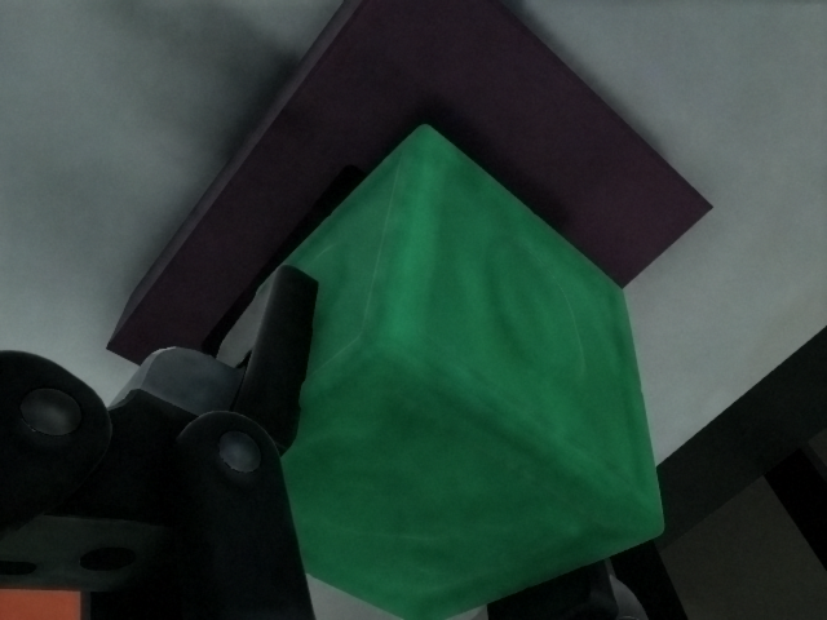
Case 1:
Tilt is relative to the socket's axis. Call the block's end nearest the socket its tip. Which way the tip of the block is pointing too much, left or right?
It points too much to the right.
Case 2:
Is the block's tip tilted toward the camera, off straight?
Yes.
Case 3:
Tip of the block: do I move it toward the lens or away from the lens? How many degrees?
Away from the lens, 8°
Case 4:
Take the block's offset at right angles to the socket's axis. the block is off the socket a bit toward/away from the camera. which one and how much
toward, 15.9 mm
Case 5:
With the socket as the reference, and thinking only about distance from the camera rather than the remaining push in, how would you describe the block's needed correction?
Further from the camera
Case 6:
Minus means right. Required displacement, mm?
14.7 mm
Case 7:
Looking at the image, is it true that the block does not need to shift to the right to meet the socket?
Yes
